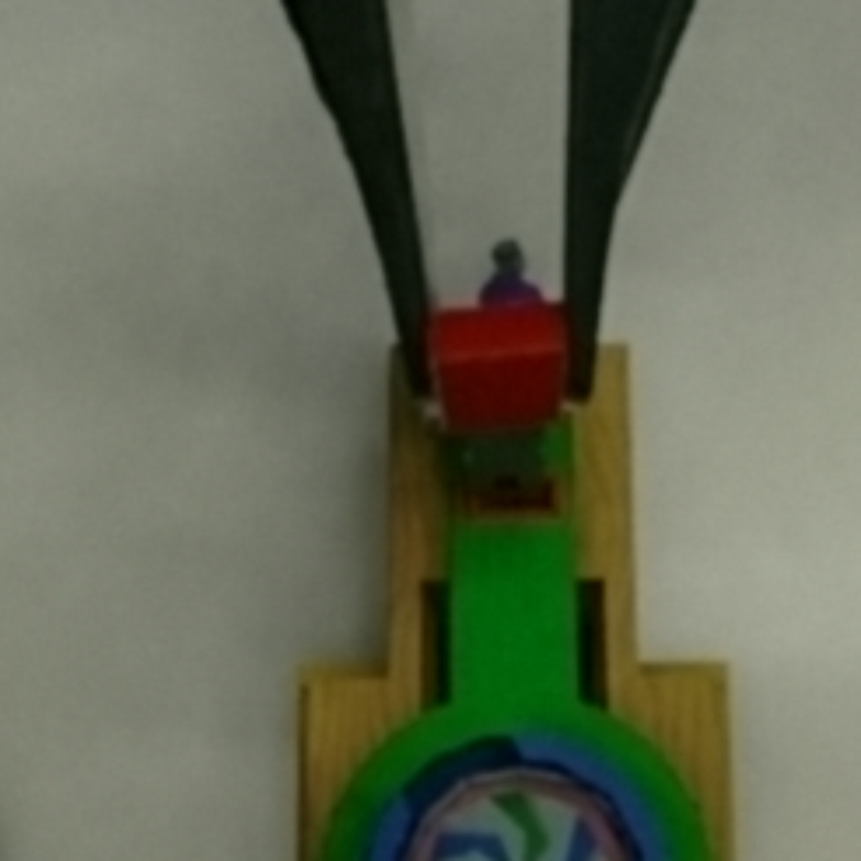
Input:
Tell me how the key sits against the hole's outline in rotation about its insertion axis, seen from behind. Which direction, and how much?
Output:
Counterclockwise, 5 degrees
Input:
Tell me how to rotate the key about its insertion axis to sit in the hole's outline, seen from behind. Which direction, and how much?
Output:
Clockwise, 5 degrees
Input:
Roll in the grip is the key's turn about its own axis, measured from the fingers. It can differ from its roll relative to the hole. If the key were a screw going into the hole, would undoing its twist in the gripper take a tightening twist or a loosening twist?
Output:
It would take a tightening twist of 5 degrees.
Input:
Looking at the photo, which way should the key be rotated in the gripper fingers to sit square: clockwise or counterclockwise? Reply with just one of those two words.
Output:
clockwise
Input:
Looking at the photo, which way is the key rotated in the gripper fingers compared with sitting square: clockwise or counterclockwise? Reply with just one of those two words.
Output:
counterclockwise
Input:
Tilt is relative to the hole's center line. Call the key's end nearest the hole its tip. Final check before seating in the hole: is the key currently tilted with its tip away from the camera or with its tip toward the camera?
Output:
It is tilted with its tip 2° toward the camera.
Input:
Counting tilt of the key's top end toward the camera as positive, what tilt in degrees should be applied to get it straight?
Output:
2°
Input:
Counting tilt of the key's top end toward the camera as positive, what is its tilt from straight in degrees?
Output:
-2°
